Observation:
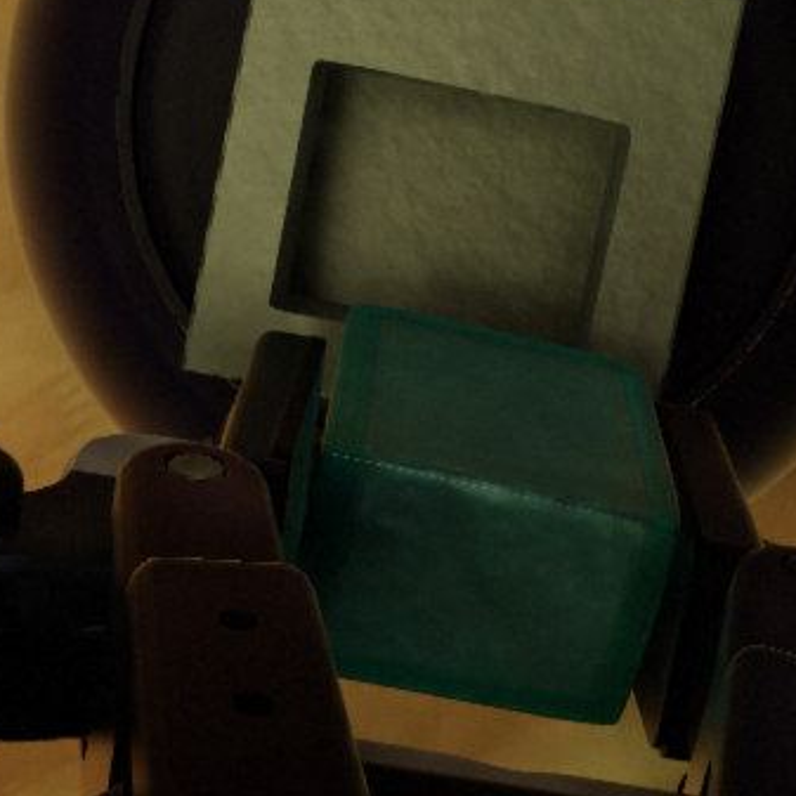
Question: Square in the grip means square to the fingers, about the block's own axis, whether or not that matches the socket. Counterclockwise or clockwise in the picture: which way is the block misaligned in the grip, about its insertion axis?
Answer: clockwise

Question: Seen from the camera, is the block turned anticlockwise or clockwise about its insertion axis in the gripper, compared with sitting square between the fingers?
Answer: Clockwise

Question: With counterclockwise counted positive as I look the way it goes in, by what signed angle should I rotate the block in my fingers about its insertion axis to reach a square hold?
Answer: 2°

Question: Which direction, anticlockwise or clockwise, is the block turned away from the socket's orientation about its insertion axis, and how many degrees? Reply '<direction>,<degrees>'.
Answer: clockwise,2

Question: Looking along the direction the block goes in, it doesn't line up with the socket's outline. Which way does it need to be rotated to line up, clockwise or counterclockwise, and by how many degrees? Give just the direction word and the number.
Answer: counterclockwise 2

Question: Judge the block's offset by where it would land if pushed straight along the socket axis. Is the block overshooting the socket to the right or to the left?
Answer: right

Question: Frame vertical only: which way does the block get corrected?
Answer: Toward the top

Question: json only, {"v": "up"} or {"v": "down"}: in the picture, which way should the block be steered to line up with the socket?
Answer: {"v": "up"}

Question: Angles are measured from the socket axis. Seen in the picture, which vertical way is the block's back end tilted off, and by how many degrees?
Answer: Down, 16°

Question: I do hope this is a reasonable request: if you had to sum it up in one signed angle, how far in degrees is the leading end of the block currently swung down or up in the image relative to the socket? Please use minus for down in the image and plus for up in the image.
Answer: +16°

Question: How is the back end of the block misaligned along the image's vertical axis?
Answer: Tilted down
